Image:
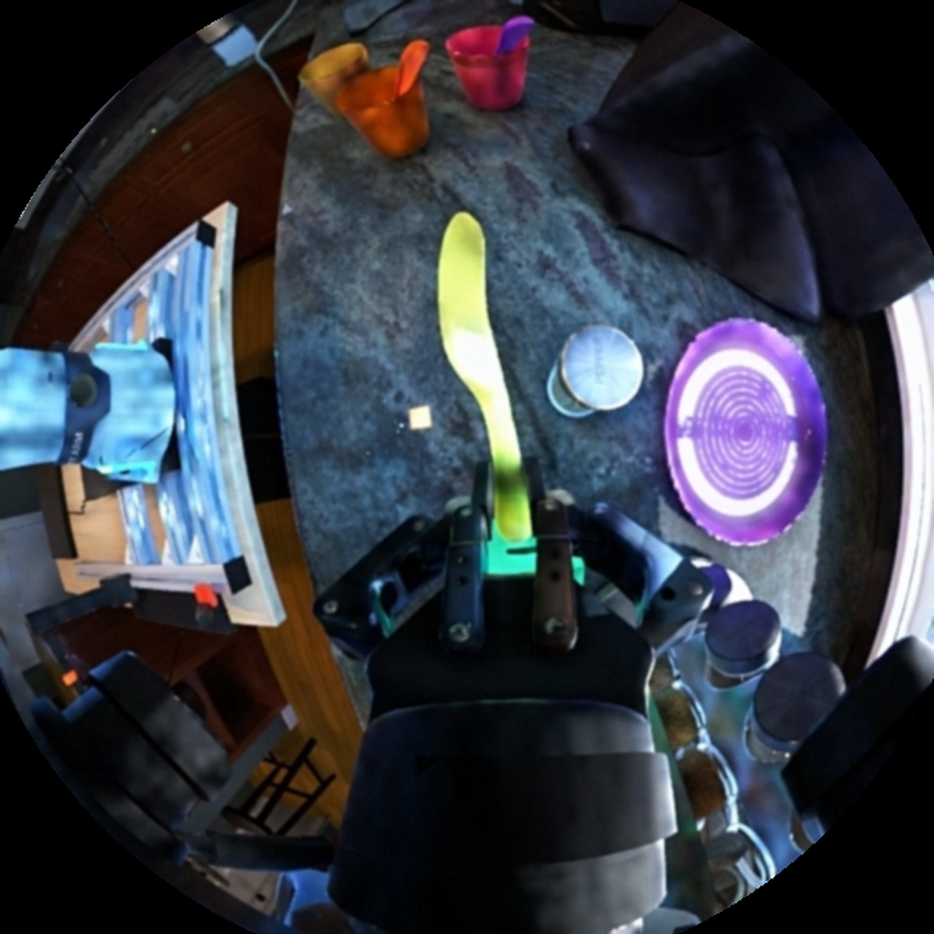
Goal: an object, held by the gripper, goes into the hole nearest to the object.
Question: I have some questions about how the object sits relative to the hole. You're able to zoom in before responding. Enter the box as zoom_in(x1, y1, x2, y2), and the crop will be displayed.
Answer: zoom_in(460, 410, 670, 620)
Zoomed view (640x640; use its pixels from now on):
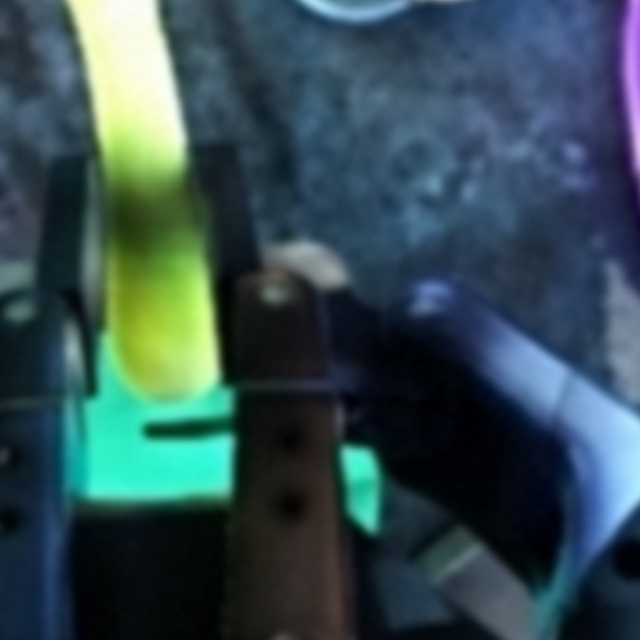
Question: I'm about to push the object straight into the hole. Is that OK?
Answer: Not yet. Swing the object's back end 2° to the right, pivoting on its leading end. Shift the object 0.35 cm to the right and 0.33 cm further from the camera. Then guide it straight in.
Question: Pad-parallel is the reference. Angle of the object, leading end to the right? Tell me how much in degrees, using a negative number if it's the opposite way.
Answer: 4
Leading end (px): (176, 397)
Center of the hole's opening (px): (197, 428)
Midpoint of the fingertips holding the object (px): (148, 197)
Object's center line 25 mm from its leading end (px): (160, 307)
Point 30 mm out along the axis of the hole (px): (186, 325)
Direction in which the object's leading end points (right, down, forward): [0.22, 0.79, 0.57]
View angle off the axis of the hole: 41°
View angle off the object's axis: 42°
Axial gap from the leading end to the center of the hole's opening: 1.38 cm
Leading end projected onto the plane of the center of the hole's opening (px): (181, 442)
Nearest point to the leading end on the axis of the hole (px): (192, 383)
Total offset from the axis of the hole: 0.48 cm
